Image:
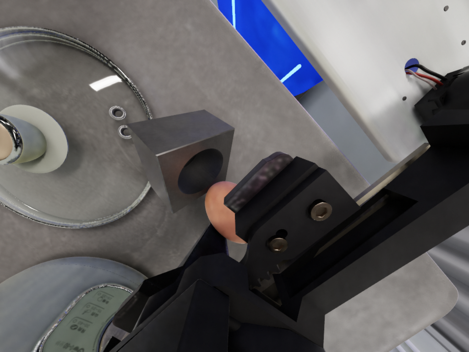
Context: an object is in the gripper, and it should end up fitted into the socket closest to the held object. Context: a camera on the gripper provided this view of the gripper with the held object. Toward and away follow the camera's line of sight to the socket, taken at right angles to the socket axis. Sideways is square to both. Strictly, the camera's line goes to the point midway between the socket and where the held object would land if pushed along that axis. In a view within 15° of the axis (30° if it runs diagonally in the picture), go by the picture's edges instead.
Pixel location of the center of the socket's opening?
(203, 172)
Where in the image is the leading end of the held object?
(213, 186)
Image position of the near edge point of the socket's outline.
(189, 159)
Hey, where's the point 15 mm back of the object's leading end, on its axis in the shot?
(222, 197)
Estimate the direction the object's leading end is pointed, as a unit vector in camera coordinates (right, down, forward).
[-0.62, -0.69, 0.37]
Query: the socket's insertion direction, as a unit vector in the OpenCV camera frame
[-0.71, -0.57, 0.40]
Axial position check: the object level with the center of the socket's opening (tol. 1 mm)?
Yes
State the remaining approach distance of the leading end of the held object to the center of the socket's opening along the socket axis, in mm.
1 mm
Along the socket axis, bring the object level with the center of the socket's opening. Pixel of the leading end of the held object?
(212, 185)
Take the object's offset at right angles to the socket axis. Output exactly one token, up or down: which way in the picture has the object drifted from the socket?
down
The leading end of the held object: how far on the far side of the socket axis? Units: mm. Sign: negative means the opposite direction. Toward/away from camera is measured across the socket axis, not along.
28
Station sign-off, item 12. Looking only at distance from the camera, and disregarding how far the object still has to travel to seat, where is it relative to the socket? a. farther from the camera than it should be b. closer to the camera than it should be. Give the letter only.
a
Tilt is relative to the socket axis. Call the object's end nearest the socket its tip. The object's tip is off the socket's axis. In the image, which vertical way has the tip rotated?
Up
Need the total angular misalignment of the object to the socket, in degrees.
9 degrees
